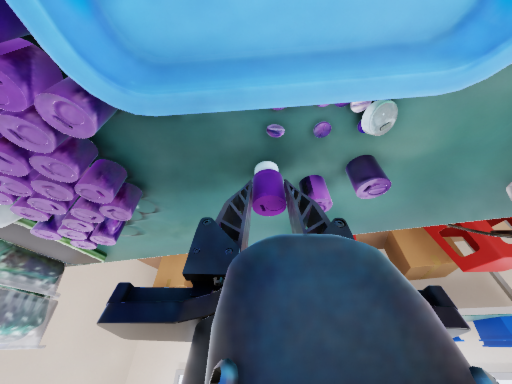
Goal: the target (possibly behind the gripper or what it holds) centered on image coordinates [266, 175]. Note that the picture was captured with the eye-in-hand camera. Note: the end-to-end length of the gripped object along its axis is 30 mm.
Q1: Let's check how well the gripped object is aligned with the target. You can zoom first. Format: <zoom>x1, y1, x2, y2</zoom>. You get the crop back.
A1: <zoom>210, 130, 310, 230</zoom>
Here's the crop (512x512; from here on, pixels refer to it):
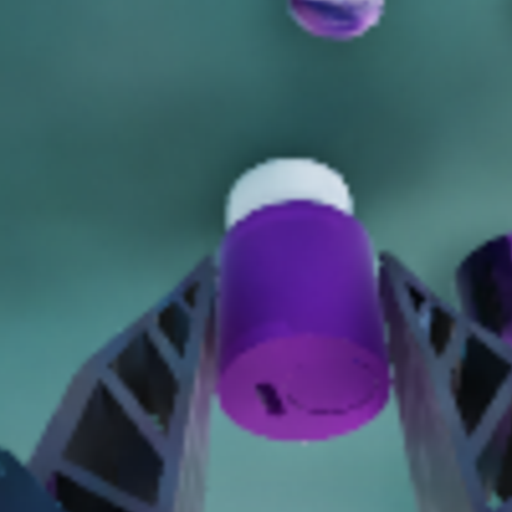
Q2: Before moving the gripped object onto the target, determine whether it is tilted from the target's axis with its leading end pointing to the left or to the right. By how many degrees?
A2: Right, 0.1 deg
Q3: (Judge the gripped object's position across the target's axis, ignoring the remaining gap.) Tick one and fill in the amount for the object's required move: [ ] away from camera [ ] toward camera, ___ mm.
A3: Away from camera, 2 mm
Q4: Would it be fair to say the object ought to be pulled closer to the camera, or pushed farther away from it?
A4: pushed
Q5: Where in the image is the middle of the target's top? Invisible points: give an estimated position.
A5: (290, 233)
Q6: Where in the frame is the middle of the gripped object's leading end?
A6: (294, 257)
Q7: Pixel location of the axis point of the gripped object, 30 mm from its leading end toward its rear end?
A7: (304, 392)
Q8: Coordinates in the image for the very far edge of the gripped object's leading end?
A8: (298, 309)
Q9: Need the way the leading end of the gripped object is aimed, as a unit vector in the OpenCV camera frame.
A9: [-0.01, -0.74, 0.67]
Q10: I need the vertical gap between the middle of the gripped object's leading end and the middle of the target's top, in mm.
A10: 8 mm
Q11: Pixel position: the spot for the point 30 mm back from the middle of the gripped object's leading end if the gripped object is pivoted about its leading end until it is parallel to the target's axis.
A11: (305, 397)
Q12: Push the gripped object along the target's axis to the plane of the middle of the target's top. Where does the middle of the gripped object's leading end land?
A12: (292, 223)
